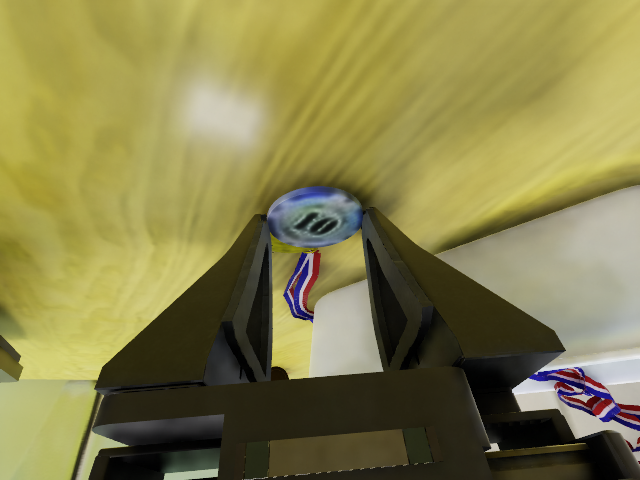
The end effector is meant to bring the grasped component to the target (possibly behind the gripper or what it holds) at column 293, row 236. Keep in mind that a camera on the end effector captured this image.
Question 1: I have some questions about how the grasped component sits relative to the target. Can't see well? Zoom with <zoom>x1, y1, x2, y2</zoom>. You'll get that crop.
<zoom>210, 70, 430, 290</zoom>
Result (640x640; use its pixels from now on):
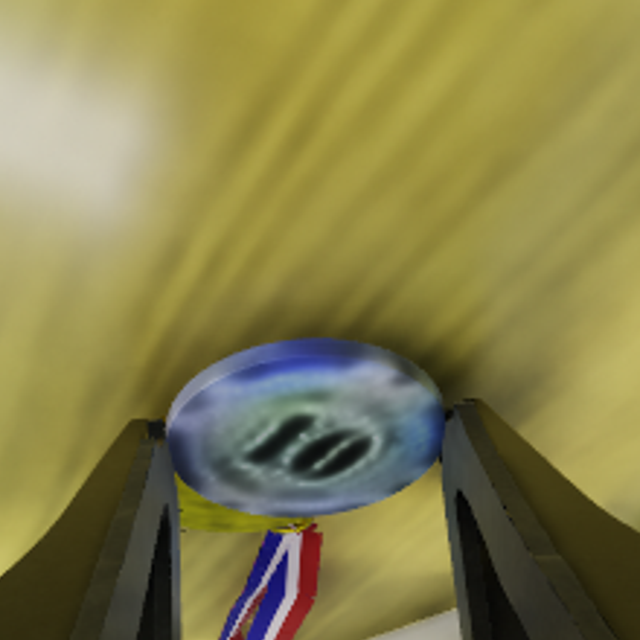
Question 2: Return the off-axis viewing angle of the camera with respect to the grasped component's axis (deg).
55 degrees
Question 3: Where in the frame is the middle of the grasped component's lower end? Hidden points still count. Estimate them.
(306, 429)
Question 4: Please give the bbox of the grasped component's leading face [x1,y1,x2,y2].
[165, 336, 444, 501]
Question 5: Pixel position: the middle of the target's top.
(244, 484)
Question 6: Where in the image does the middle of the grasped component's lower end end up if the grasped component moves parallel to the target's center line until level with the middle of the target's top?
(305, 421)
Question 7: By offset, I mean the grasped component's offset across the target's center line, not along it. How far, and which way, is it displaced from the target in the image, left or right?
9.8 mm right
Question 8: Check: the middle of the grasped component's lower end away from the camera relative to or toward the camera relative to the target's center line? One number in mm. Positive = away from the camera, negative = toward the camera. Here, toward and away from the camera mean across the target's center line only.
-16.7
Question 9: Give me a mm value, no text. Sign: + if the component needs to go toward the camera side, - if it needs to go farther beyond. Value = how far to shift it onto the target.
-16.7
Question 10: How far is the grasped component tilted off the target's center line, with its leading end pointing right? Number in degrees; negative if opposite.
-1
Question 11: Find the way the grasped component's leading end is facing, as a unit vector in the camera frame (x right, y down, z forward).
[-0.08, -0.85, 0.52]
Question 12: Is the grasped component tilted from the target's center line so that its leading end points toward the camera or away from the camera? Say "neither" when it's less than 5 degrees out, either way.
neither
